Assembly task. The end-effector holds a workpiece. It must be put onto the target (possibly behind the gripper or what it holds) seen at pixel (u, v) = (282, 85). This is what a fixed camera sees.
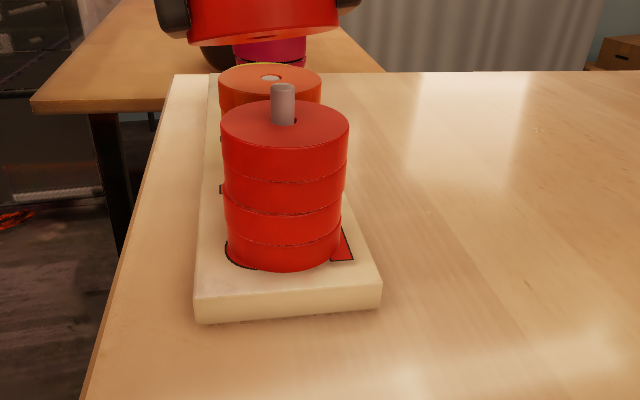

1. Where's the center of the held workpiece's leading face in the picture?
(264, 37)
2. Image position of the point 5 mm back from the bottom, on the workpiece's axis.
(261, 15)
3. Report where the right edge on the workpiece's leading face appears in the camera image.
(338, 28)
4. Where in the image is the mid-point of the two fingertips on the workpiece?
(263, 26)
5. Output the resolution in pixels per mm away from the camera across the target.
1.1
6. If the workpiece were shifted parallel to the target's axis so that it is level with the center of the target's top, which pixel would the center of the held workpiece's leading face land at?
(265, 94)
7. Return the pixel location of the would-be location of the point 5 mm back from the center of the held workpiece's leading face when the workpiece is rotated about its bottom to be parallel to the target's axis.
(264, 15)
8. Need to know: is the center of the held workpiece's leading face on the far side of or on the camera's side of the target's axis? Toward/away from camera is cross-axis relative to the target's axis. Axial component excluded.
Camera's side
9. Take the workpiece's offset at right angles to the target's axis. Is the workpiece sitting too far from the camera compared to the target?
No
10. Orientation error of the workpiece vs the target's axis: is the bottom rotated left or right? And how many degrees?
8° right
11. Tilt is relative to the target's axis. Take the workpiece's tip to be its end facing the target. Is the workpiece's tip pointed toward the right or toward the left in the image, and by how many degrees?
Toward the right, 8°
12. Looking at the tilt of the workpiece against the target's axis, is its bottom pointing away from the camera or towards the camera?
Towards
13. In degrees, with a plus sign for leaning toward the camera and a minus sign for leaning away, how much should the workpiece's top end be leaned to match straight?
+16°
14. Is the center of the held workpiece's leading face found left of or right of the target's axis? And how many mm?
5 mm left
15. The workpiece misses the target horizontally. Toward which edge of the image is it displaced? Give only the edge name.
left
